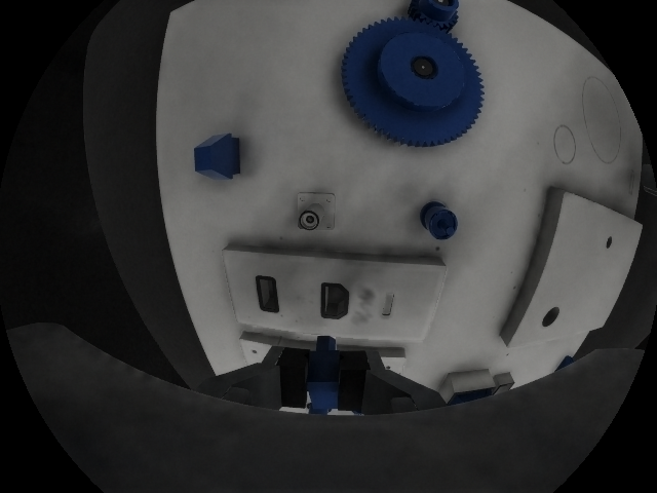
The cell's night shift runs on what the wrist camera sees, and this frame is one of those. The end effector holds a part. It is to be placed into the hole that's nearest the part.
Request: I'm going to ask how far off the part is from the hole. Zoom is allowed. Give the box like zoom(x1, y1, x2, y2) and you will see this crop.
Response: zoom(230, 230, 430, 430)
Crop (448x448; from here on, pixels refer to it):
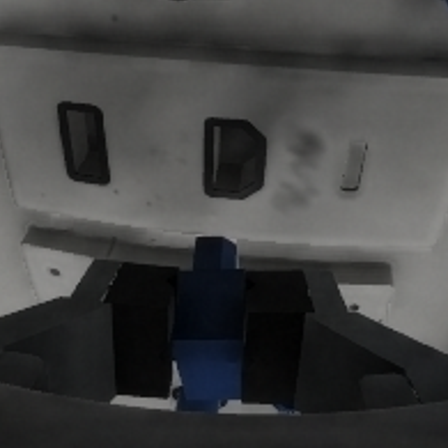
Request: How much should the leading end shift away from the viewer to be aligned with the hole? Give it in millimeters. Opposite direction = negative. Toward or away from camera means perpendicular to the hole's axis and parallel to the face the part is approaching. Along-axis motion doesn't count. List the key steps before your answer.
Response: Leading end at (219, 265), hole at (234, 161)
Gap along the axis ≈ 22.3 mm
Pushed straight in, it lands at (231, 199)
Its miss has a component of 37.9 px away from the viewer
Scale that way ≈ 3.26 px/mm
Offset = 37.9 / 3.26 = 11.6 mm
Answer: -11.6
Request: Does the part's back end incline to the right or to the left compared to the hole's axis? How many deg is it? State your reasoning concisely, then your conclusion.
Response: Leading end at (219, 265)
20 mm back along its center line: (215, 342)
If it were straight, that would be at (205, 342)
The difference has a component of 9.3 px to the right
At about 5.53 px/mm, that's 9.3 / 5.53 = 1.7 mm
Its back end leans asin(1.7 / 20) = 5° that way, so its leading end points to the left
Answer: Right, 5°
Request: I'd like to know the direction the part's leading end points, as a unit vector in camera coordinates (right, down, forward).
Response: [0.04, -0.36, 0.93]
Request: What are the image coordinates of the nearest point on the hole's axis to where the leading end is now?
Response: (222, 226)
